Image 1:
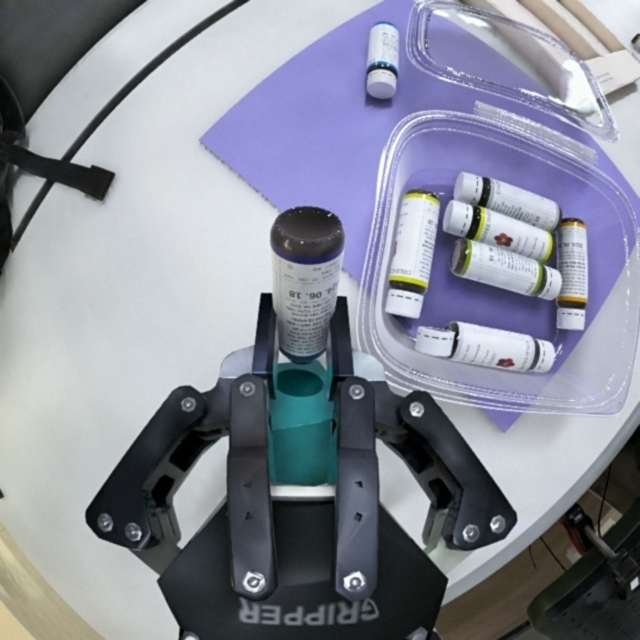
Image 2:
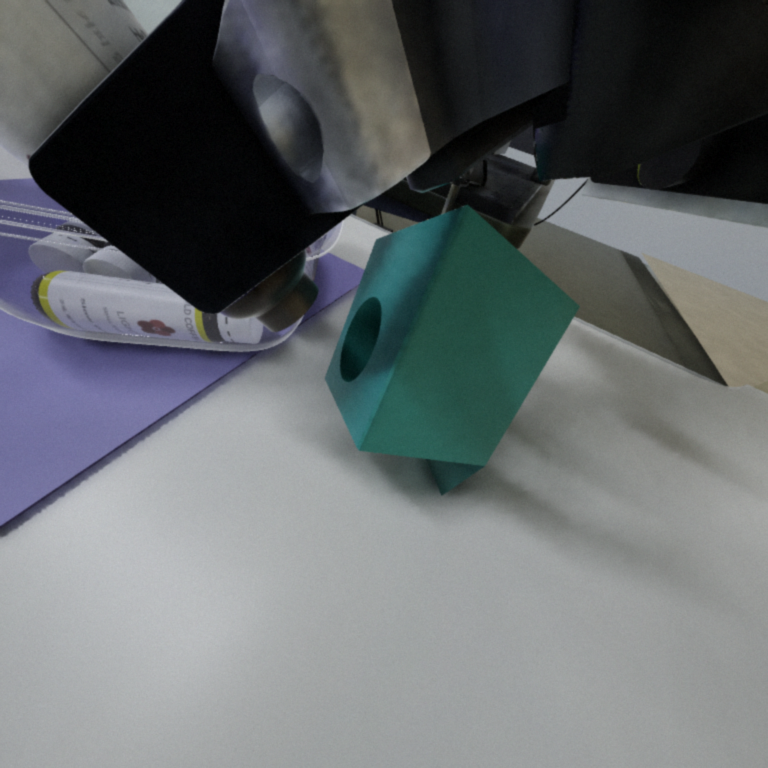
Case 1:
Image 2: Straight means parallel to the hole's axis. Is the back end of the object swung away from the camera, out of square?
No
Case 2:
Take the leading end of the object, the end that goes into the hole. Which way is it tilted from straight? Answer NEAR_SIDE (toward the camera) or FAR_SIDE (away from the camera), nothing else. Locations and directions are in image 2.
FAR_SIDE
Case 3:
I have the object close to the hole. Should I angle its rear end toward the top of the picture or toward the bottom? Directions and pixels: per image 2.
Bottom
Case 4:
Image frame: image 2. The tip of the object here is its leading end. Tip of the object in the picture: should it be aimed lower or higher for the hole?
higher
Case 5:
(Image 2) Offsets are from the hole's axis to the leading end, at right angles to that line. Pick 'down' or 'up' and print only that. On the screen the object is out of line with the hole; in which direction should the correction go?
down
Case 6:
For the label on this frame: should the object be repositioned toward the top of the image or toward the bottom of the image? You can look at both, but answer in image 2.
Bottom
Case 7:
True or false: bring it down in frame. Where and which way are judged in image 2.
True
